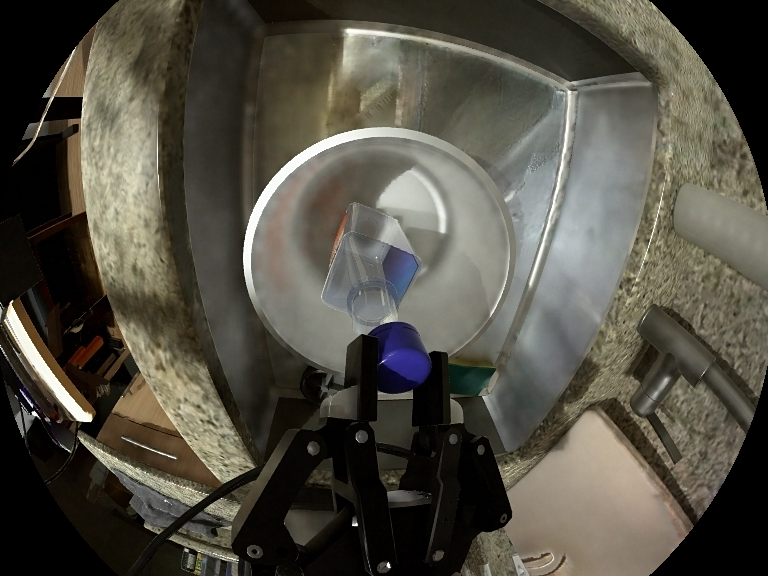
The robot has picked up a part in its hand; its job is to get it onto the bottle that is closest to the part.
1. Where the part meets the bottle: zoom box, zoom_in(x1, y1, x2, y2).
zoom_in(310, 280, 460, 430)
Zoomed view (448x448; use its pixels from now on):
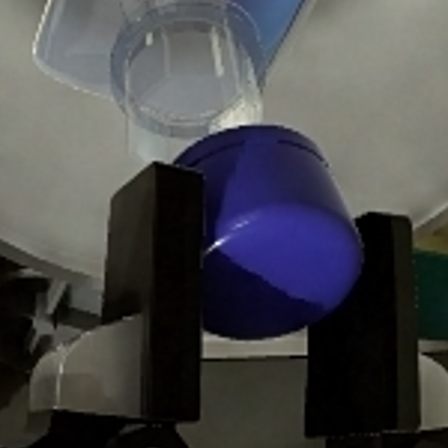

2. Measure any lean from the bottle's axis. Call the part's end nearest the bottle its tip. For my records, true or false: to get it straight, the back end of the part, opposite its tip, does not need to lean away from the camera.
True

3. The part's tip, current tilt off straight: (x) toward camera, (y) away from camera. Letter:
x

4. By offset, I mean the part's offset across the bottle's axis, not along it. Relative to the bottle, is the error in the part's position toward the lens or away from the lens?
Away from the lens

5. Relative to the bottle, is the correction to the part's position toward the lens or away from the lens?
Toward the lens

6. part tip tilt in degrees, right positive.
-6
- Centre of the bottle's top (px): (194, 131)
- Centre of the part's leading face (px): (243, 196)
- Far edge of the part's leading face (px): (250, 255)
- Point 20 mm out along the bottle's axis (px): (201, 203)
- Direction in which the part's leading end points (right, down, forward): [-0.20, -0.49, 0.85]
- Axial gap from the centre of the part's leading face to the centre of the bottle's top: 11.2 mm
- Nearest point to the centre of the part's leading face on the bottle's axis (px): (198, 169)
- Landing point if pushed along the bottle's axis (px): (237, 157)
